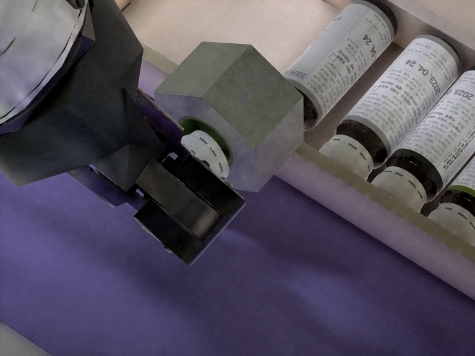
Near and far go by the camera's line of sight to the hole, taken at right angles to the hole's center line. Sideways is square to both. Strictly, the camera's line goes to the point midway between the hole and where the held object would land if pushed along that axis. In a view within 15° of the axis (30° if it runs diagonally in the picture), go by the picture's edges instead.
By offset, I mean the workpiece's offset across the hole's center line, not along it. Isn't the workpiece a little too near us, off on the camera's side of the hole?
Yes
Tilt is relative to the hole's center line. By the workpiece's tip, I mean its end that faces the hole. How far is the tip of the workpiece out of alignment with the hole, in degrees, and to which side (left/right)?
12 degrees, right
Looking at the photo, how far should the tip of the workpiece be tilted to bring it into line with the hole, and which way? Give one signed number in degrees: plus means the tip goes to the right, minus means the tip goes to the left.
-12°
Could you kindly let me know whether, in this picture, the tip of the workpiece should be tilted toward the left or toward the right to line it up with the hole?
The tip should be tilted toward the left.
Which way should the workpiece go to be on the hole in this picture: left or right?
left
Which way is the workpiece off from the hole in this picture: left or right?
right
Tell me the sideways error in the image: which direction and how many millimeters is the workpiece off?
Right, 4.4 mm
